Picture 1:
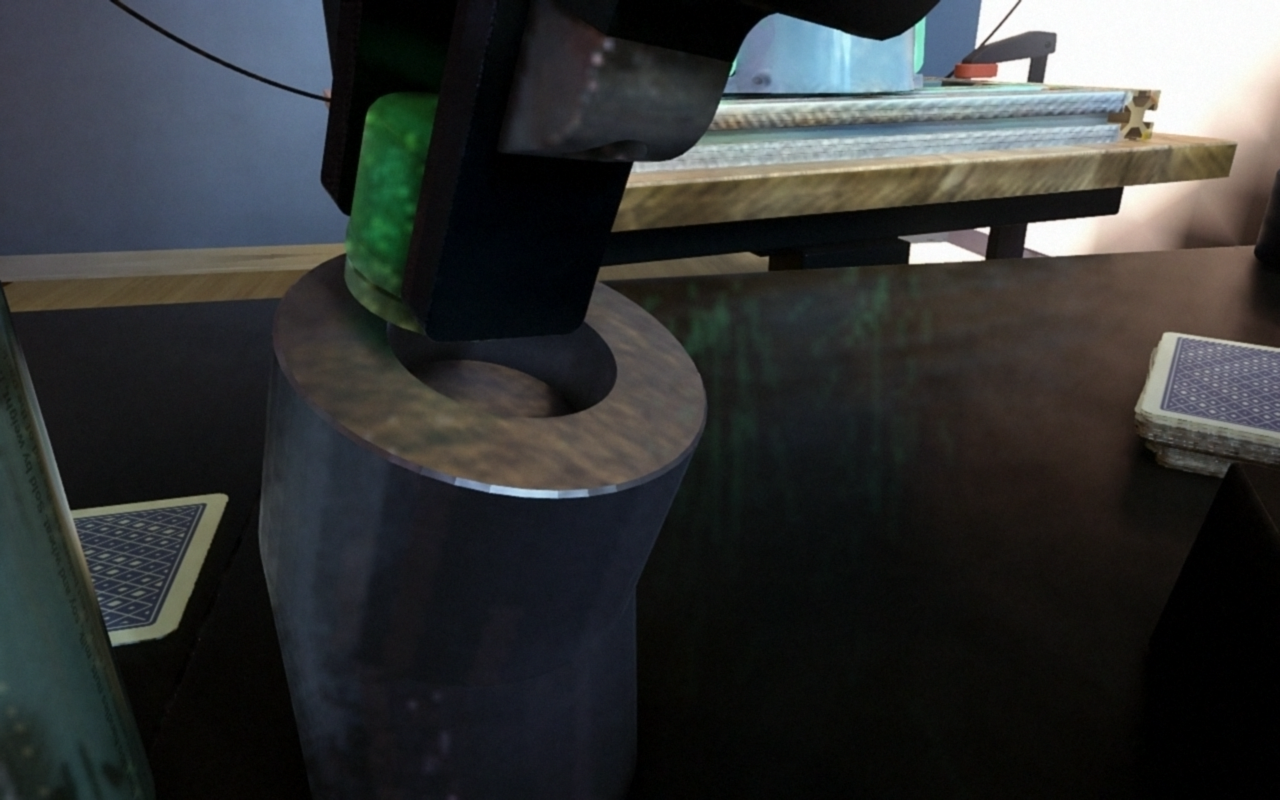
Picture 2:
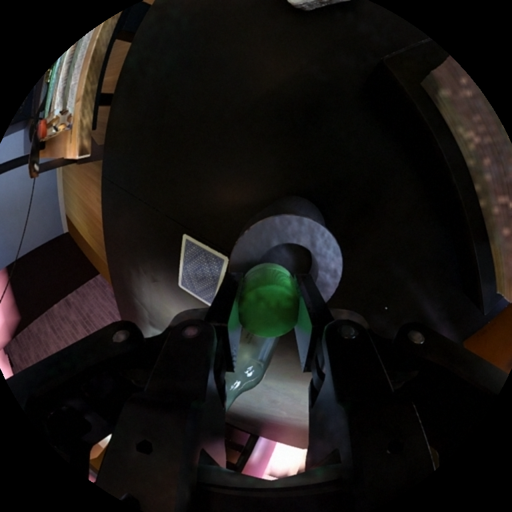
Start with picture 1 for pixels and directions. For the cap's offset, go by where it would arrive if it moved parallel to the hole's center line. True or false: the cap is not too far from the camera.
False
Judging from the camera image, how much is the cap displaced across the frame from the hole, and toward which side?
9.7 mm toward the left
